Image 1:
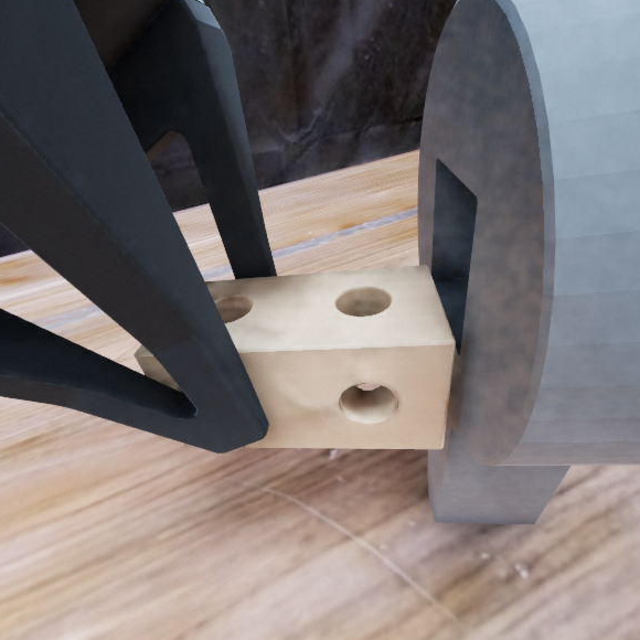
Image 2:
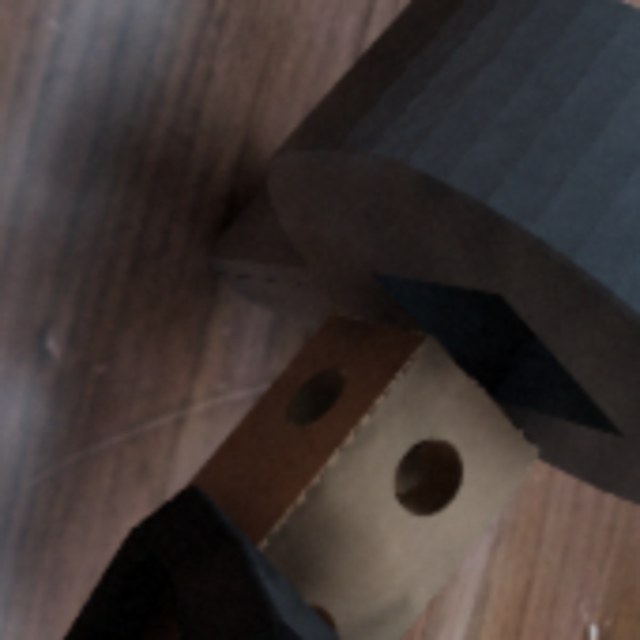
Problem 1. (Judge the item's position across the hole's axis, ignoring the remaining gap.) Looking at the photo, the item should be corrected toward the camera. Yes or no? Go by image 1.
Yes

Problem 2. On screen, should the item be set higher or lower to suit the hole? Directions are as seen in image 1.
higher
